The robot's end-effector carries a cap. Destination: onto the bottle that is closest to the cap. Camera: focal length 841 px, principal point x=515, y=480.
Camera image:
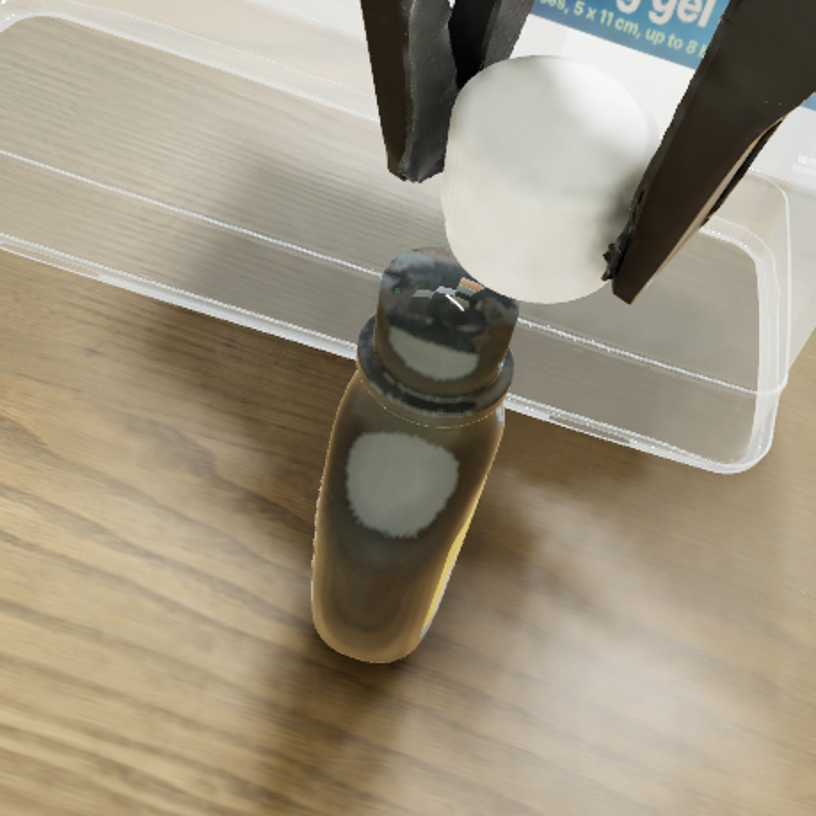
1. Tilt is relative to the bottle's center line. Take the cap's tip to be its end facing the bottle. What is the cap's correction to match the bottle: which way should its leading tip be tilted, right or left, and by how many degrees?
Left, 5 degrees
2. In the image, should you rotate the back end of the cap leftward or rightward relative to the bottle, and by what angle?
Rightward, 5°
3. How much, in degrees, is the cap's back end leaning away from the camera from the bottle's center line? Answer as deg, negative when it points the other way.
-9
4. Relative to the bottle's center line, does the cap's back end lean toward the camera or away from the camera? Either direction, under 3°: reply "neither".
Toward
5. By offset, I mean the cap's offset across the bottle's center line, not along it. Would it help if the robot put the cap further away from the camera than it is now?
No
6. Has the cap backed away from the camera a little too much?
Yes
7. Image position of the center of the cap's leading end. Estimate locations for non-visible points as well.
x=536, y=231
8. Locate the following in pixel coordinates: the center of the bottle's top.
x=451, y=294
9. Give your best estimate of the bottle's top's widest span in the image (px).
142
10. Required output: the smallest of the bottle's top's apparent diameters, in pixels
96
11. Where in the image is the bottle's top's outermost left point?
x=381, y=273
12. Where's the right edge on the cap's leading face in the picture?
x=625, y=252
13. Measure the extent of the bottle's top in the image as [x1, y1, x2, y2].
[380, 246, 519, 345]
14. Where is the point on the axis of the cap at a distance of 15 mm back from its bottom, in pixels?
x=551, y=156
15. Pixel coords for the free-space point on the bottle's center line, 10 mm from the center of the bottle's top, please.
x=461, y=248
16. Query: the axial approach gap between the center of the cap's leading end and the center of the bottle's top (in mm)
15.8
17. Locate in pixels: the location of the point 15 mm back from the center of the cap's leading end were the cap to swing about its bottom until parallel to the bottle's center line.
x=562, y=149
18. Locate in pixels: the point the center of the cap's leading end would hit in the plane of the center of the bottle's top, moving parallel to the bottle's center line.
x=513, y=304
